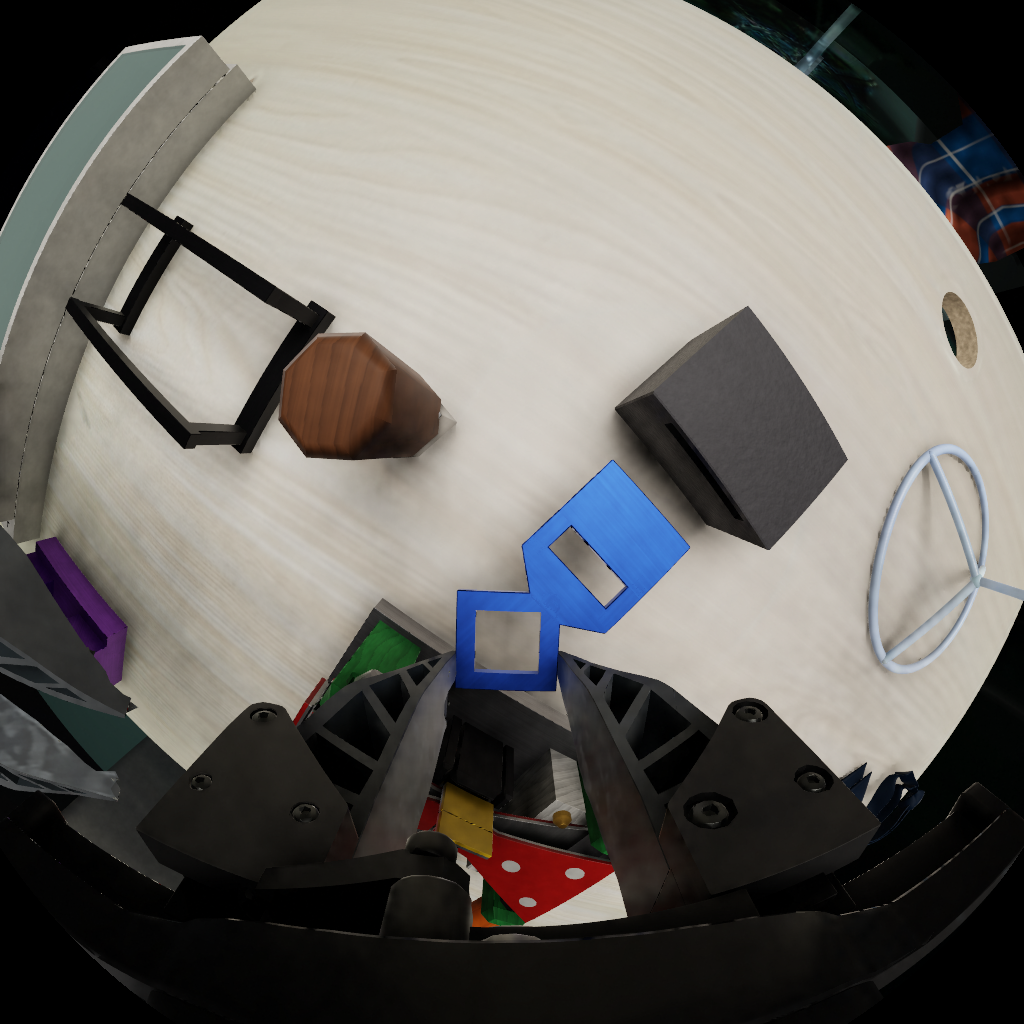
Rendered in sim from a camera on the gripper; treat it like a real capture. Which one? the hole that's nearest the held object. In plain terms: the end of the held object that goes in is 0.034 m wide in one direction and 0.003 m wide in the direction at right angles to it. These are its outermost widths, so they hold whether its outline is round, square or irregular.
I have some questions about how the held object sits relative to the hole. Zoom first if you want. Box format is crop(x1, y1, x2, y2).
crop(340, 360, 740, 760)
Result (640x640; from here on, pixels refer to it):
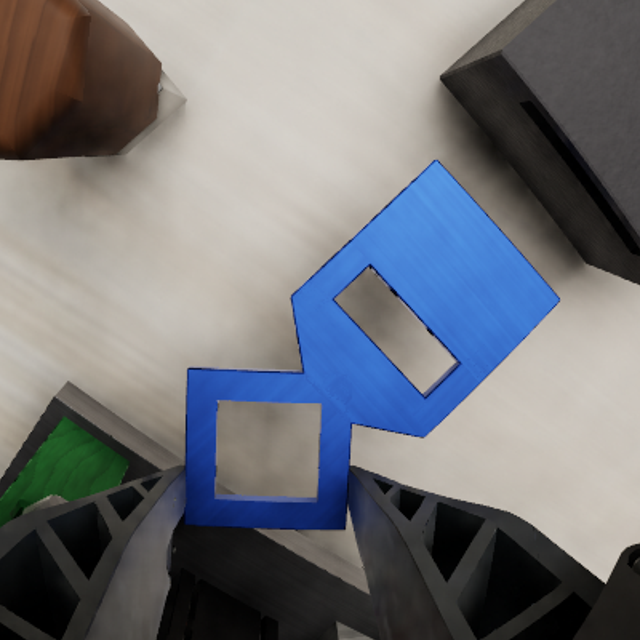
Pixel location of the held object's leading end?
x=498, y=230
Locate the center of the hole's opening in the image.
x=585, y=181
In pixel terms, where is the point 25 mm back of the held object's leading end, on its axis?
x=399, y=329
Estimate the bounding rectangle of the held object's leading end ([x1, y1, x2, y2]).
[433, 158, 561, 299]
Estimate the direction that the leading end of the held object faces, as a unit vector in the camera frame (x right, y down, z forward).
[0.73, -0.68, 0.04]
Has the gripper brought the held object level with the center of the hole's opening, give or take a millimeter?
no
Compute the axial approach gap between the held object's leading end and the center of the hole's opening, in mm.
18.6 mm
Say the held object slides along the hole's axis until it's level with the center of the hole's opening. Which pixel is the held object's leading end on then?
x=571, y=161
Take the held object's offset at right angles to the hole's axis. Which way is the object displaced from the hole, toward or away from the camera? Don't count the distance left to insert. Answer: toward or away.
toward
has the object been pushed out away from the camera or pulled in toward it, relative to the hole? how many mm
pulled in toward the camera, 1.6 mm
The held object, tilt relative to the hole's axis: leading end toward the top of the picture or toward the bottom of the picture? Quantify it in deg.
up, 3°
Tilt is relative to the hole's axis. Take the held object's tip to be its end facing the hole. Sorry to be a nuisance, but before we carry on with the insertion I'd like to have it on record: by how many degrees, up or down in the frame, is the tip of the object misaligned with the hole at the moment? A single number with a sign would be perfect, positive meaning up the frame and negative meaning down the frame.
+3°
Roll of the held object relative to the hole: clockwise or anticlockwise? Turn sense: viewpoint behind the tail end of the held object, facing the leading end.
anticlockwise
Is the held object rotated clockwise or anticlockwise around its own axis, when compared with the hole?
anticlockwise
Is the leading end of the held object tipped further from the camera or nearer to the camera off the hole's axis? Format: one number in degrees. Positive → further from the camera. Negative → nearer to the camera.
8
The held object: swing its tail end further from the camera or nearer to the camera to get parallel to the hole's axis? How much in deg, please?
further, 8°
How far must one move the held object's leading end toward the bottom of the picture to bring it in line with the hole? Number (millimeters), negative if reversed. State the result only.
4.3
